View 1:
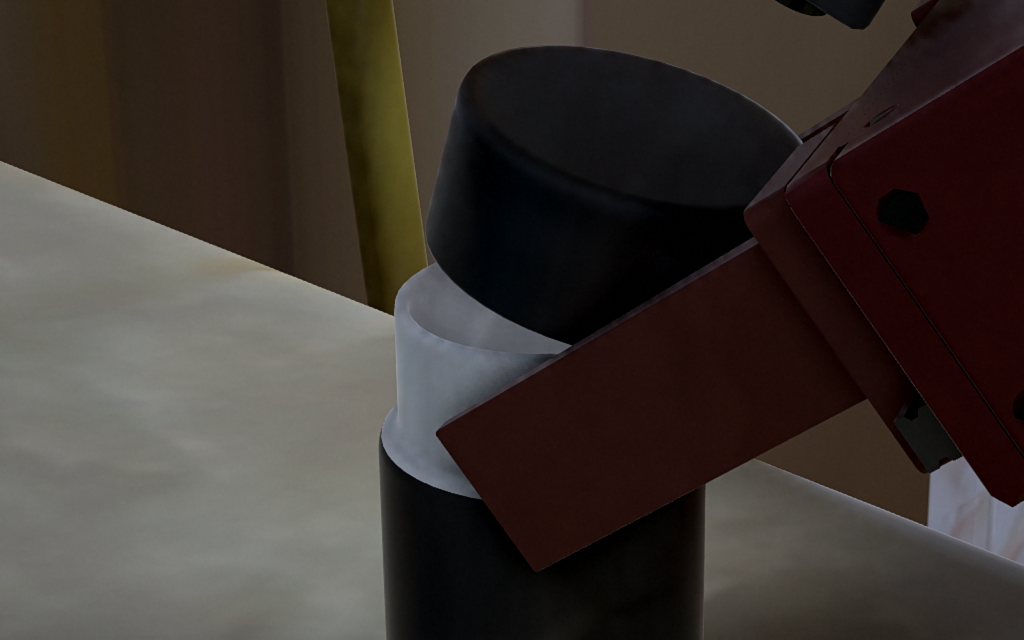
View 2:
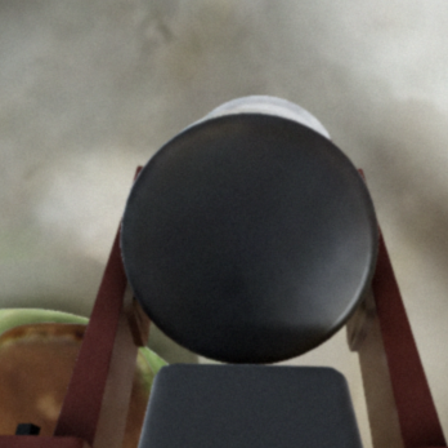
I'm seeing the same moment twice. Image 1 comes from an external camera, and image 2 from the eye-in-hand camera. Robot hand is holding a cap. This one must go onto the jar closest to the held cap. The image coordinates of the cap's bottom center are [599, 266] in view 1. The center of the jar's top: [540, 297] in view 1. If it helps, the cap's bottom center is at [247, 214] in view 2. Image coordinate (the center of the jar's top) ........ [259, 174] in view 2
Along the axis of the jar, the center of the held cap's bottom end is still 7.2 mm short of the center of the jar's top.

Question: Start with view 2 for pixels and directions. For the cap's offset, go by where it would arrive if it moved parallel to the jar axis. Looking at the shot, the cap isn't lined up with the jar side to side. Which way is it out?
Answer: Left
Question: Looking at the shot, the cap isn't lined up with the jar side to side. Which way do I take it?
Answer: Right
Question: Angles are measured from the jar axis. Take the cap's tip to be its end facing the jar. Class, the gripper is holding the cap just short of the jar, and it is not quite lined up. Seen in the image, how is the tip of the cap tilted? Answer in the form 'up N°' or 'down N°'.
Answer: up 15°
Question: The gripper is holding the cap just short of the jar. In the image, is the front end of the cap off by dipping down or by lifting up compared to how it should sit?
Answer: up
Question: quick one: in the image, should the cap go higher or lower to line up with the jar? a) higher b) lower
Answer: a
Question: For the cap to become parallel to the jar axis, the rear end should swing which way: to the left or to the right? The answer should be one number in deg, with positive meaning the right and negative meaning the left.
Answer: 0
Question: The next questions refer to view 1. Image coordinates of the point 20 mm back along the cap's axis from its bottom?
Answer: [635, 140]
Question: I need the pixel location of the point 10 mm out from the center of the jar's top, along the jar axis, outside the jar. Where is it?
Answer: [539, 232]
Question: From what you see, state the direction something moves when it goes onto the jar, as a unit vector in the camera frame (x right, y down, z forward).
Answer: [0.02, 0.91, 0.40]
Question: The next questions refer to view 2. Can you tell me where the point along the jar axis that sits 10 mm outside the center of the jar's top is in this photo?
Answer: [260, 171]
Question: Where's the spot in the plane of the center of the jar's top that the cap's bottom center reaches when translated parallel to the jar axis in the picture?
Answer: [247, 214]
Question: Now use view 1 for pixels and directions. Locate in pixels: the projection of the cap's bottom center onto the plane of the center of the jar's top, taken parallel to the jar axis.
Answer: [599, 314]
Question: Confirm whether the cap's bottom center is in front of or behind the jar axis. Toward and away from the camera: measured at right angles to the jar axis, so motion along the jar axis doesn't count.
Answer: In front
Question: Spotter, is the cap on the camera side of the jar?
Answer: Yes
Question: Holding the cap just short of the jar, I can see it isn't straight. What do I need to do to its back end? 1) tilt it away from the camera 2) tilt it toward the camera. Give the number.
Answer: 1
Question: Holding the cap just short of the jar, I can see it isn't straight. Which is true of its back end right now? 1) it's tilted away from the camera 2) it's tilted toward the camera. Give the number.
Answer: 2
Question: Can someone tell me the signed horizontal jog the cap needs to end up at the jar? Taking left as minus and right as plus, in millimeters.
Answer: -8 mm
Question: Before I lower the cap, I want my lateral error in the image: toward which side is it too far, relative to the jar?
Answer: The right.
